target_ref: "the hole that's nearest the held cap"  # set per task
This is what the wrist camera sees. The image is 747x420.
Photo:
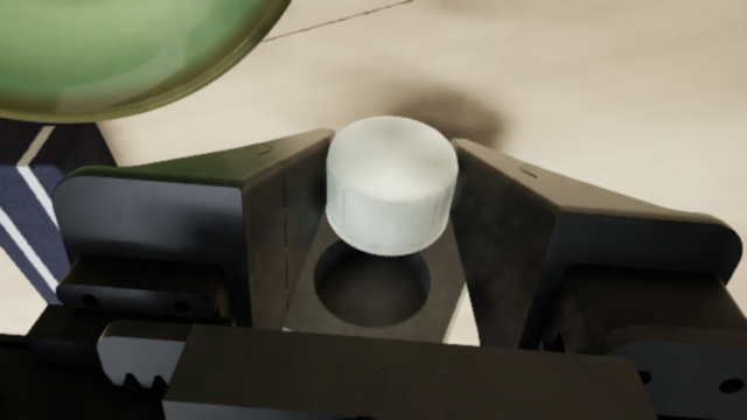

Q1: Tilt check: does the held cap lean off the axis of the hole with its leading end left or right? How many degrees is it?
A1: 0°

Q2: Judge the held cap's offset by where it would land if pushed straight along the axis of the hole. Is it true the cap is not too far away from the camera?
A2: Yes

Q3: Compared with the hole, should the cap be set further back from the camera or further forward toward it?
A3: Further back

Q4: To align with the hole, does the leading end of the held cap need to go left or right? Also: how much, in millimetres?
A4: Left, 2.4 mm

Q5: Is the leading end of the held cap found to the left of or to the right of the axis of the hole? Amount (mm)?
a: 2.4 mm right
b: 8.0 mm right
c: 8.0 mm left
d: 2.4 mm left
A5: a
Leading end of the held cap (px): (387, 208)
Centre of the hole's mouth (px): (372, 277)
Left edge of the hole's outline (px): (313, 271)
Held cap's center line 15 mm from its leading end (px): (391, 167)
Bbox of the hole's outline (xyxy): [313, 232, 430, 327]
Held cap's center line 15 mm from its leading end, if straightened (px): (391, 167)
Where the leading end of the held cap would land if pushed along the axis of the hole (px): (379, 283)
